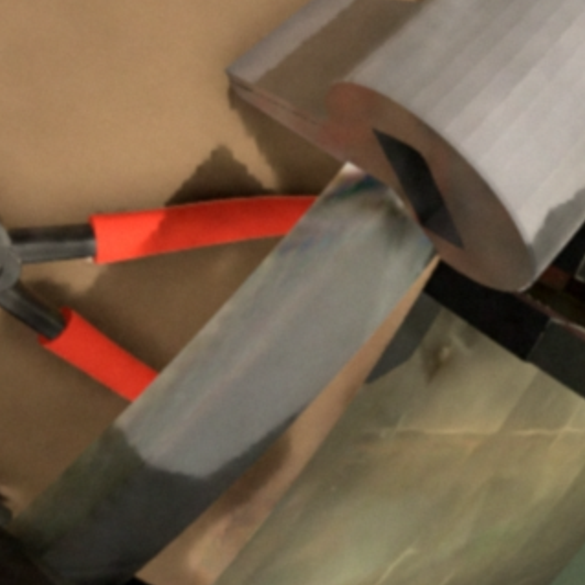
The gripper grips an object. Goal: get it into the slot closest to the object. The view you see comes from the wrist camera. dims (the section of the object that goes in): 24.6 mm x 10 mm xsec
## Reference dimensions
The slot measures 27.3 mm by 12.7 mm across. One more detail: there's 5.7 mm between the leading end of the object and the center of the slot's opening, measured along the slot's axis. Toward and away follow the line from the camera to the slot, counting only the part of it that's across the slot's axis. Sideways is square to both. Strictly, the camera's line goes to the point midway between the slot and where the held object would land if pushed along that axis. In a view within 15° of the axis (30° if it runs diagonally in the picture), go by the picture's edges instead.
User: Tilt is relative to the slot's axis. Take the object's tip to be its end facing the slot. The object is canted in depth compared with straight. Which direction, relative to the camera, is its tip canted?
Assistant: Toward the camera
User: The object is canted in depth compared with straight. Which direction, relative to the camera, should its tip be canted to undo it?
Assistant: Away from the camera
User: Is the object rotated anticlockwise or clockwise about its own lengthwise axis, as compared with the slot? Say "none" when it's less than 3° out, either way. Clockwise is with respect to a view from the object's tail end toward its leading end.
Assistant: clockwise
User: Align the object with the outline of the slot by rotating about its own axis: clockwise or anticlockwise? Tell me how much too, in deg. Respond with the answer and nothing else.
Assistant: 6° anticlockwise
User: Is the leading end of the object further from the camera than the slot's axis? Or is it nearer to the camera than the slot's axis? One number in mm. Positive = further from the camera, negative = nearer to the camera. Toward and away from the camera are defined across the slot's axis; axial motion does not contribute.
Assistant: -1.6
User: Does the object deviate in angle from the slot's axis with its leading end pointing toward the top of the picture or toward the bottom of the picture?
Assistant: up
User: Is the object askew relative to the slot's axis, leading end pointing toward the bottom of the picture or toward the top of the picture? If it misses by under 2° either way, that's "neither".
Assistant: up
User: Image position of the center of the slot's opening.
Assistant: (421, 192)
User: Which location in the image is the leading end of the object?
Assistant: (398, 211)
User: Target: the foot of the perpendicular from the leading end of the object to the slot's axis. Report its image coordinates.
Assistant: (398, 215)
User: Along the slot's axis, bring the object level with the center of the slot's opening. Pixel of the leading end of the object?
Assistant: (421, 188)
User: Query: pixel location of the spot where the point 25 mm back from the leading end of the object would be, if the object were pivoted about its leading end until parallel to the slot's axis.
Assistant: (286, 313)
